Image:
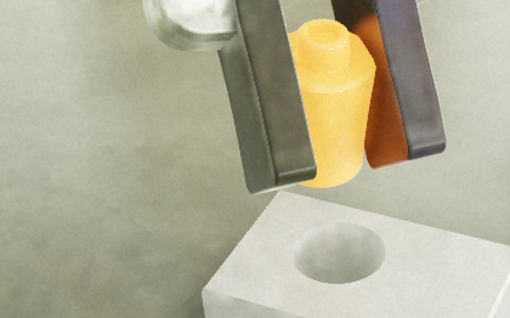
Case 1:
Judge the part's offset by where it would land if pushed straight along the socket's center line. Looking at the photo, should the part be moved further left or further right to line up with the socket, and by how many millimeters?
Further right, 2.6 mm
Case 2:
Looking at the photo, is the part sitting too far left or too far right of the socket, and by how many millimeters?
Too far left, 2.6 mm
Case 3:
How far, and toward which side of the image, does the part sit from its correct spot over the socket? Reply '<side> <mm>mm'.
left 2.6mm
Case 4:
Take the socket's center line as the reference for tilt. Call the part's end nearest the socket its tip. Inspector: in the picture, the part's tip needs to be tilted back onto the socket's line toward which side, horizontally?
Right
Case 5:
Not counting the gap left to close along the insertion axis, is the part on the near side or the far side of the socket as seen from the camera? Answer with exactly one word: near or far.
near
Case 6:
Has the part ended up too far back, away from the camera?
No
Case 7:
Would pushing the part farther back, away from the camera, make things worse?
No
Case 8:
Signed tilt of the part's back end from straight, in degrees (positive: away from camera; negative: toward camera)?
-6°
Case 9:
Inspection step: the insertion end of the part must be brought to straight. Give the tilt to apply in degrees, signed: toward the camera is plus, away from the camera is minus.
6°
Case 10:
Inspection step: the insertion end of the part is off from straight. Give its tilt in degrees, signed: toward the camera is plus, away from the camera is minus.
-6°
